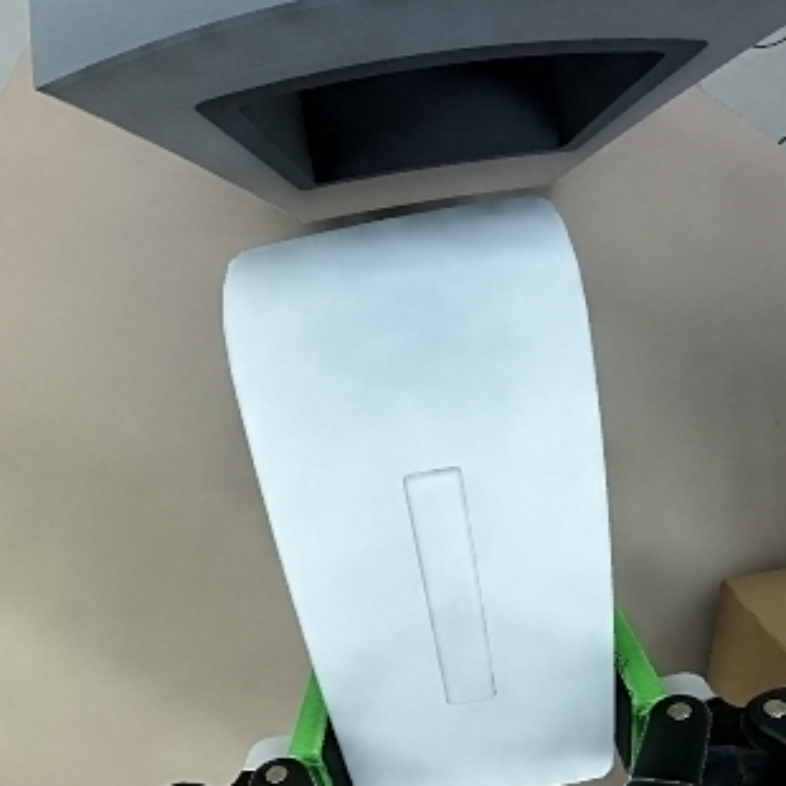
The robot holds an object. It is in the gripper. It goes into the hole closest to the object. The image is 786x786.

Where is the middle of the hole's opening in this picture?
[447, 126]
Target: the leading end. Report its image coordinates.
[390, 224]
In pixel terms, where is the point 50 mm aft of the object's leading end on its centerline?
[433, 448]
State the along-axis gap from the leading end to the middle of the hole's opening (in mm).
17.3 mm
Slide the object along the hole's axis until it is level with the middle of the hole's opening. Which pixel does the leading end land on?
[376, 147]
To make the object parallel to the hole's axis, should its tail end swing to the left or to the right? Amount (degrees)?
left, 1.1°
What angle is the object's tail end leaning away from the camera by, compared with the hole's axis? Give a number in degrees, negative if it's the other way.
+1.4
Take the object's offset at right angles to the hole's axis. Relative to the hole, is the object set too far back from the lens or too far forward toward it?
Too far back from the lens, 8.3 mm.
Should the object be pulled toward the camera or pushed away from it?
pulled
